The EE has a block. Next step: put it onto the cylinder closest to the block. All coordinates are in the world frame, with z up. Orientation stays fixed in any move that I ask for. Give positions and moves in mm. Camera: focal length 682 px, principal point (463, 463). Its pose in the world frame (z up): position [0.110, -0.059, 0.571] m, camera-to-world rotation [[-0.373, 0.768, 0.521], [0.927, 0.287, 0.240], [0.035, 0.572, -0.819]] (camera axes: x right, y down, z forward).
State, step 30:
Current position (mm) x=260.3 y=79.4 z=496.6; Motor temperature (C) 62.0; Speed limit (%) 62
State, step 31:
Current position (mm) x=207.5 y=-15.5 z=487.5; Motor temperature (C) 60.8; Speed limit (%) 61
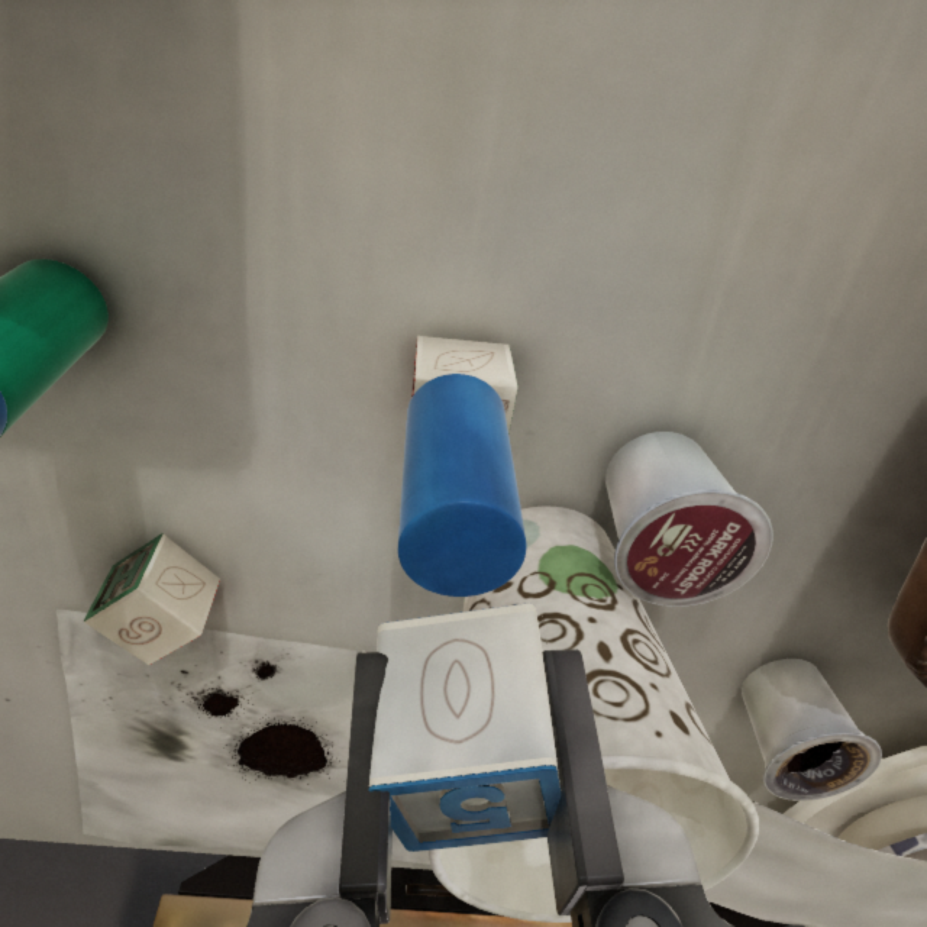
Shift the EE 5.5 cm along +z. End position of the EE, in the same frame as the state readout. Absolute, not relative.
x=207.5 y=-15.5 z=542.5
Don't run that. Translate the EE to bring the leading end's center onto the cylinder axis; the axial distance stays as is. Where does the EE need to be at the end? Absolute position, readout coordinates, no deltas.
x=204.8 y=-16.7 z=487.5
